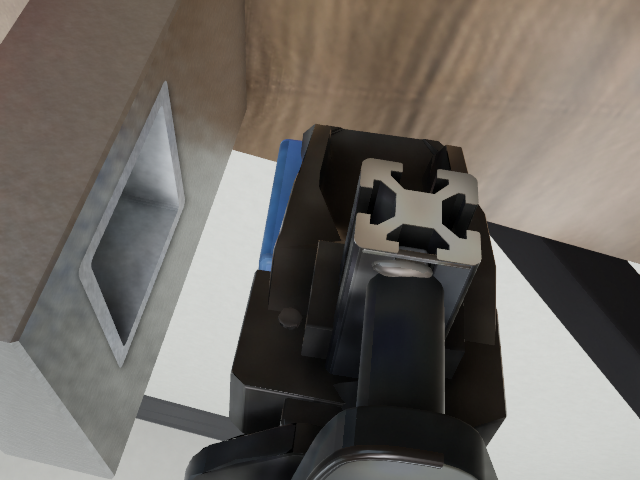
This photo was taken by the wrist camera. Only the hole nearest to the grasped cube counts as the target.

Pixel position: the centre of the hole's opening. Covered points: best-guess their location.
[142, 230]
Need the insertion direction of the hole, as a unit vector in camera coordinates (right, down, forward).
[-0.98, -0.22, 0.05]
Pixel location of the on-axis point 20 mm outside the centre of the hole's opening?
[256, 255]
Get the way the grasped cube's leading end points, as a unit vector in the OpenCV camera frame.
[-0.99, -0.13, -0.04]
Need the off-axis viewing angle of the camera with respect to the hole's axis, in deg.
73 degrees
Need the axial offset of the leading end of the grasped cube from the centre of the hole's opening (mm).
21 mm
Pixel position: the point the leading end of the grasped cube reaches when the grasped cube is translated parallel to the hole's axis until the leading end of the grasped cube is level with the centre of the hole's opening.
[142, 228]
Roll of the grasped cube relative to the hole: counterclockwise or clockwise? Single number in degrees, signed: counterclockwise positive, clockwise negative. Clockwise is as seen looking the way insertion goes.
-16
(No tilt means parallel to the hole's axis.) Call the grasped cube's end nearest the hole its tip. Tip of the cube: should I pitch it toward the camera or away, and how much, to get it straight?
Away, 5°
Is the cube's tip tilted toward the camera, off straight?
Yes.
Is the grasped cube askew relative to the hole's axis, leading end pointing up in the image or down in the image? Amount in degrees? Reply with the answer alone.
down, 5 degrees
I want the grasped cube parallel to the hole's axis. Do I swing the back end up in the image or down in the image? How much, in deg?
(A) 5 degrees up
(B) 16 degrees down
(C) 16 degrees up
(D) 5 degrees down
D
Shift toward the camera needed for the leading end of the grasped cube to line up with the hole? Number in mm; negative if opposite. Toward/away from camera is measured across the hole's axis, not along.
0
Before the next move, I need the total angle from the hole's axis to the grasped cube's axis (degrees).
7 degrees
